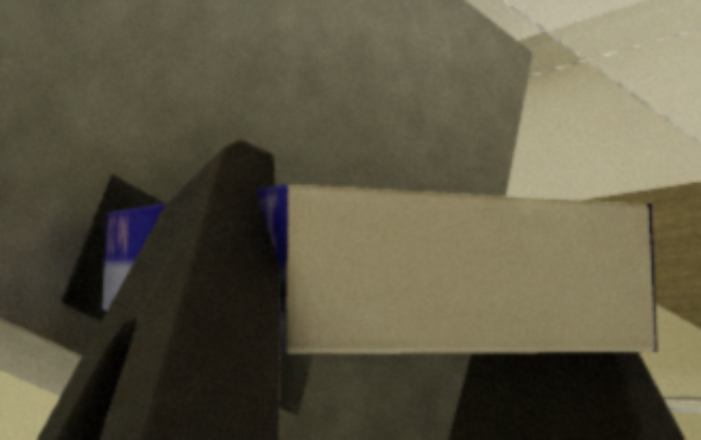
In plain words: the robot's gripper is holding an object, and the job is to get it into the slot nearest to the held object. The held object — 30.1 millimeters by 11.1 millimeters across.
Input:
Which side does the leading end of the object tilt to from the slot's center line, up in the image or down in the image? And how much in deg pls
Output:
4° up
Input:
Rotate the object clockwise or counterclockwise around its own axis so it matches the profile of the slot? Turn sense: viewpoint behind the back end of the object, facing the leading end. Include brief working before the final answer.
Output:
Across its leading end, its midline runs from [226, 311] to [228, 217]
Matched to the slot, that would run from [209, 307] to [245, 222]
So it's rolled about 23° counterclockwise
So: Clockwise
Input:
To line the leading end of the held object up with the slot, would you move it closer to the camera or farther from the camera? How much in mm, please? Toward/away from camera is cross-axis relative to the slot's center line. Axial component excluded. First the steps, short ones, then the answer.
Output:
Leading end at [227, 264], slot at [207, 298]
Gap along the axis ≈ 4.4 mm
Pushed straight in, it lands at [207, 267]
Its miss has a component of 4.8 px farther from the camera
Scale that way ≈ 6.81 px/mm
Offset = 4.8 / 6.81 = 0.7 mm
So: 0.7 mm closer
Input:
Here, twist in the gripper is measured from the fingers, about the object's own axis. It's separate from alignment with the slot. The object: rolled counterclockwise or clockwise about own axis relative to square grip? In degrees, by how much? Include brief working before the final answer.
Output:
Across its leading end, its midline runs from [226, 311] to [228, 217]
Square in the fingers, that would run from [212, 308] to [242, 220]
So it's rolled about 18° counterclockwise
So: 18° counterclockwise
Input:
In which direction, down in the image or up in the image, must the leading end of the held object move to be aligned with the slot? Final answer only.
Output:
Down
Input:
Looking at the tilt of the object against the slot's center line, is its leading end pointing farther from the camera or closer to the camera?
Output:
Farther
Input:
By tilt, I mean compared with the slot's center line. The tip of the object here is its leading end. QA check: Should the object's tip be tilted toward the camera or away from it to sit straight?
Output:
The tip should be tilted 15° toward the camera.
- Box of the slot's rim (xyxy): [60, 173, 329, 416]
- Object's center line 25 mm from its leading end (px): [315, 267]
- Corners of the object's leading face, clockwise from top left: [106, 212], [341, 222], [340, 312], [102, 310]
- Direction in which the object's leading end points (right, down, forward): [-0.33, 0.14, 0.93]
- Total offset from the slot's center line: 3.7 mm
